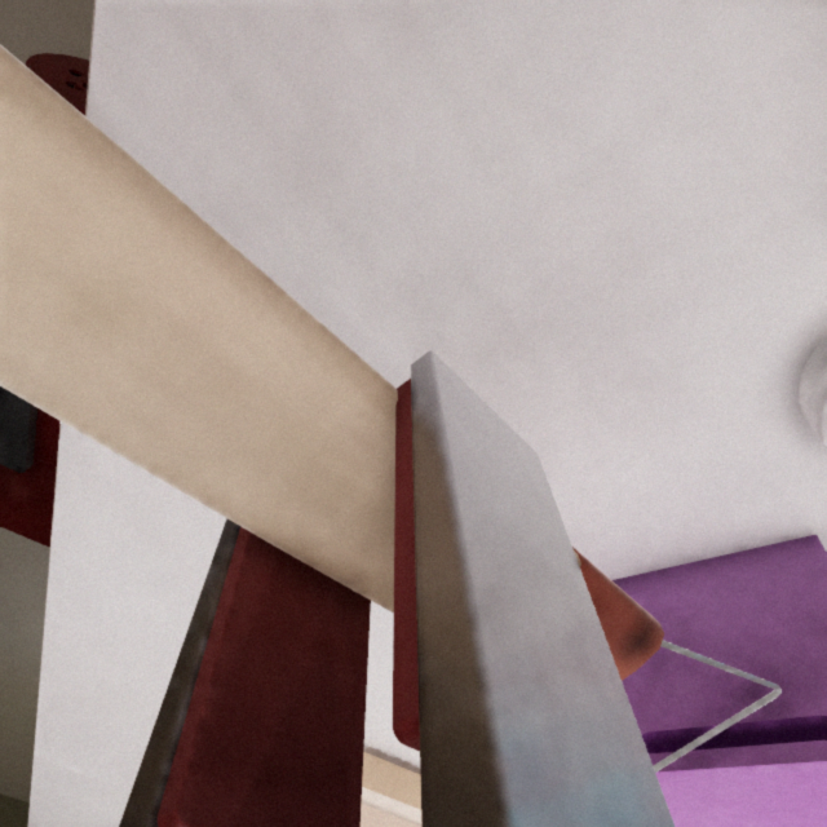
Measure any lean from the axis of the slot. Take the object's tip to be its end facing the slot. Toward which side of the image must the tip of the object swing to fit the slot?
Left
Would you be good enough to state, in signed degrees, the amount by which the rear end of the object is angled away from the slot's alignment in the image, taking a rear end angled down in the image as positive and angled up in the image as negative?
+7°
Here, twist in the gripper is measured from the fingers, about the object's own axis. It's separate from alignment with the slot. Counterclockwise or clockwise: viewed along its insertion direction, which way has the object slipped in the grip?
It has slipped counterclockwise in the grip.
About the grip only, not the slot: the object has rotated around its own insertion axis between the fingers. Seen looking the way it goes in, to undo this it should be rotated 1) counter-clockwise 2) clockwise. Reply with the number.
2
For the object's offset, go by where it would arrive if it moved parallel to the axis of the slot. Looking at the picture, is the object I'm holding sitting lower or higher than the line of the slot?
lower
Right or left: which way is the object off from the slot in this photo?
It's off to the left.
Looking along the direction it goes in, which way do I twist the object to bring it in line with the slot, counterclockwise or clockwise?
Twist it 20° clockwise.
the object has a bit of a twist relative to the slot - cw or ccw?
ccw
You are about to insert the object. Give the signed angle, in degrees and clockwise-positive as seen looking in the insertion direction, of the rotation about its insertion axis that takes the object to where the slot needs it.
+20°
